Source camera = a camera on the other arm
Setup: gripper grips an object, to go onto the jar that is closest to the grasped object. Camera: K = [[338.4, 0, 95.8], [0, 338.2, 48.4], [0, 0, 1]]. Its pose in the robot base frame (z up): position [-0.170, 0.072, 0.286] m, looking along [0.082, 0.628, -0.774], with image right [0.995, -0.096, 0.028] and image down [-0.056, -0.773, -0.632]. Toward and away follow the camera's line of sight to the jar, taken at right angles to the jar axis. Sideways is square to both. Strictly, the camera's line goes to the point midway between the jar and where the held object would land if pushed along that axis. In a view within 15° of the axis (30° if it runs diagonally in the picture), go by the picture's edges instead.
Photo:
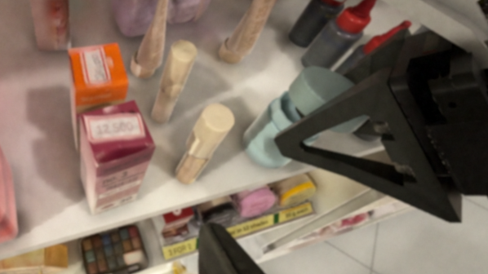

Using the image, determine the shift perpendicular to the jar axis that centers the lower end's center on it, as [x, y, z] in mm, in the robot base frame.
[14.8, 15.6, 0.0]
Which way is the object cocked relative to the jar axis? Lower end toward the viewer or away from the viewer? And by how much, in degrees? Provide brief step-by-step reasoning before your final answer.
If it were straight, the object would be seen about 45° from end-on
It's seen about 61° from end-on
Its tail end leans 61 - 45 = 16° away from the viewer, so its lower end points toward the viewer
=> toward, 16 degrees
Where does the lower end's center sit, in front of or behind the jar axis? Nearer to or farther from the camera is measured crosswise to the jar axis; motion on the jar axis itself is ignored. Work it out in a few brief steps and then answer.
Lower end at (320, 106), jar at (303, 109)
Gap along the axis ≈ 34.3 mm
Pushed straight on, it lands at (294, 130)
Its miss has a component of 22.2 px toward the viewer
Scale that way ≈ 1.07 px/mm
Offset = 22.2 / 1.07 = 20.7 mm
=> in front
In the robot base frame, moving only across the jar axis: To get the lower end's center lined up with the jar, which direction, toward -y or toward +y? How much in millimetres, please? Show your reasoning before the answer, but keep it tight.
Move toward the bottom of the picture ≈ -5.6 mm, along [0.52, -0.85, 0.00]
Move away from the viewer ≈ 20.8 mm, along [0.85, 0.52, 0.00]
y: -5.6 × -0.85 + 20.8 × 0.52 = 15.6 mm
=> +y, 15.6 mm
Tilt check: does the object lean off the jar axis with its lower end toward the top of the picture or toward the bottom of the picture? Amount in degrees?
down, 2 degrees
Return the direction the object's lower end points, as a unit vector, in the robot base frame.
[-0.22, -0.18, -0.96]
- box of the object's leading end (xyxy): [287, 82, 355, 134]
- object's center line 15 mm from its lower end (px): (336, 90)
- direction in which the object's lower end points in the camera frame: [-0.23, 0.76, 0.61]
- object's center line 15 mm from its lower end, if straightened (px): (334, 94)
